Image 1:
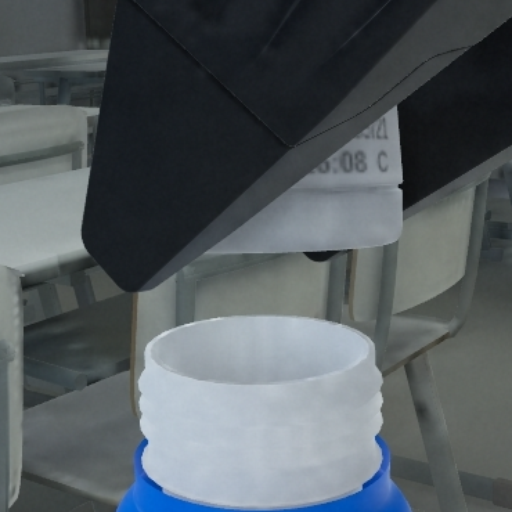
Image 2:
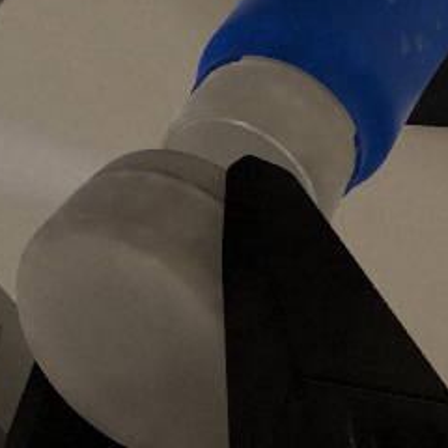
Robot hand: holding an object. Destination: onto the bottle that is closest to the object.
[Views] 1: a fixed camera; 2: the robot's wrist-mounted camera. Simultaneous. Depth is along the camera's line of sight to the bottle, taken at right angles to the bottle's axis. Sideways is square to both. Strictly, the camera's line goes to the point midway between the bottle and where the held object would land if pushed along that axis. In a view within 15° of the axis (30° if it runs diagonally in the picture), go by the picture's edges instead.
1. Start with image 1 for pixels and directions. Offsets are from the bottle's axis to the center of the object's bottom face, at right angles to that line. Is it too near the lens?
Yes

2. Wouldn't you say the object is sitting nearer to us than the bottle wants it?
Yes

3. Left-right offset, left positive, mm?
0.9 mm

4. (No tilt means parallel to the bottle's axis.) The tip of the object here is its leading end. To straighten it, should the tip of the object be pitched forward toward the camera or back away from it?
The tip should be pitched back away from the camera.
